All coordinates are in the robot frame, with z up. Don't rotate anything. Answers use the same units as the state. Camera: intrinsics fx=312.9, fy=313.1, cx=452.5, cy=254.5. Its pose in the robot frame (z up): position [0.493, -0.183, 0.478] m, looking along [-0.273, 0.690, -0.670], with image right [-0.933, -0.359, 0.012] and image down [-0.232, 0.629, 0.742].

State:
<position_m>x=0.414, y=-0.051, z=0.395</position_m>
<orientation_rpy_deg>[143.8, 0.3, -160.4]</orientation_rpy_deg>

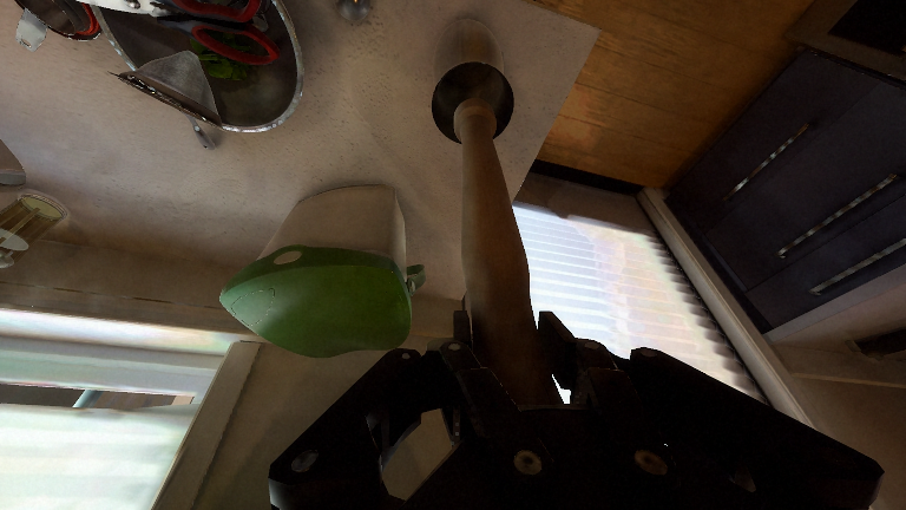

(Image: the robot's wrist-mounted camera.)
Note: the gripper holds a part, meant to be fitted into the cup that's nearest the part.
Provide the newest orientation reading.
[143.8, 0.3, -160.4]

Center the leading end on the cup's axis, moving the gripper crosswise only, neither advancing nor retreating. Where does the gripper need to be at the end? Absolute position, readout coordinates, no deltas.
x=0.417, y=-0.057, z=0.395

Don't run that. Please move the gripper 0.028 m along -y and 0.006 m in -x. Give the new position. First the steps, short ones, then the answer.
Now at x=0.414, y=-0.051, z=0.395
Move by x=-0.006, y=-0.028, z=0.000
x: 0.414 - 0.006 = 0.408
y: -0.051 - 0.028 = -0.079
z: 0.395 + 0.000 = 0.395
Final answer: x=0.408, y=-0.079, z=0.395
